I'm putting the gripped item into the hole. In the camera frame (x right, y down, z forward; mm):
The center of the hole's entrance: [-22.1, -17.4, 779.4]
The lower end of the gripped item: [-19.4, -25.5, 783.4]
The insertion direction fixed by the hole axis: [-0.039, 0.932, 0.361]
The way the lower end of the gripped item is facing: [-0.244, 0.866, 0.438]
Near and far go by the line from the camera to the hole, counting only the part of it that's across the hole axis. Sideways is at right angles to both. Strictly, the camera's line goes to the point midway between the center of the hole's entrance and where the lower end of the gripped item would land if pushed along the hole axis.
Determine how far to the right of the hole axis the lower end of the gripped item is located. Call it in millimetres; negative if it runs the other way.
2.5

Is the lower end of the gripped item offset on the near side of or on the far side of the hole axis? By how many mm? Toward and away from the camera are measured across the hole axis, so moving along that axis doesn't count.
far side, 6.6 mm

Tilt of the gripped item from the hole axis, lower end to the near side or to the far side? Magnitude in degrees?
far side, 6°

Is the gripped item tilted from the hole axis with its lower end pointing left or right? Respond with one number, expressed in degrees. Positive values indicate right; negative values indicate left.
-12
